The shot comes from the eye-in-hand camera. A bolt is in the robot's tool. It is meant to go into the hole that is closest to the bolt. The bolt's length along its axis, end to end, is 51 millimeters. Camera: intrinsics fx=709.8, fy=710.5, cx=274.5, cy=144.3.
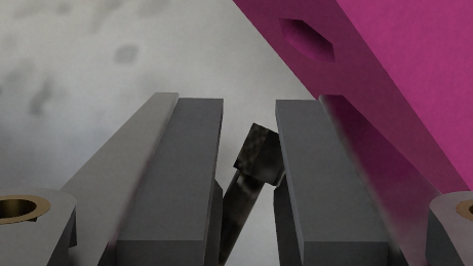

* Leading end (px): (276, 132)
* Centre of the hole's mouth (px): (307, 40)
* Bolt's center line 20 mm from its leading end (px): (227, 236)
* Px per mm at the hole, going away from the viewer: 2.3
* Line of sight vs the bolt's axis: 88°
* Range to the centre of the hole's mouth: 12.7 cm
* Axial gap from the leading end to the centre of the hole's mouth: 16.3 mm
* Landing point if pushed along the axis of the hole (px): (325, 60)

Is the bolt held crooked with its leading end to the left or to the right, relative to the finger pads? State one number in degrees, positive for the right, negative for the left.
25

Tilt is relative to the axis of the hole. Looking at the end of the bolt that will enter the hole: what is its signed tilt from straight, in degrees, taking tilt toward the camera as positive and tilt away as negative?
14°

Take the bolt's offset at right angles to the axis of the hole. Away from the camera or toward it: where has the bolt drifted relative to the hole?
Away from it
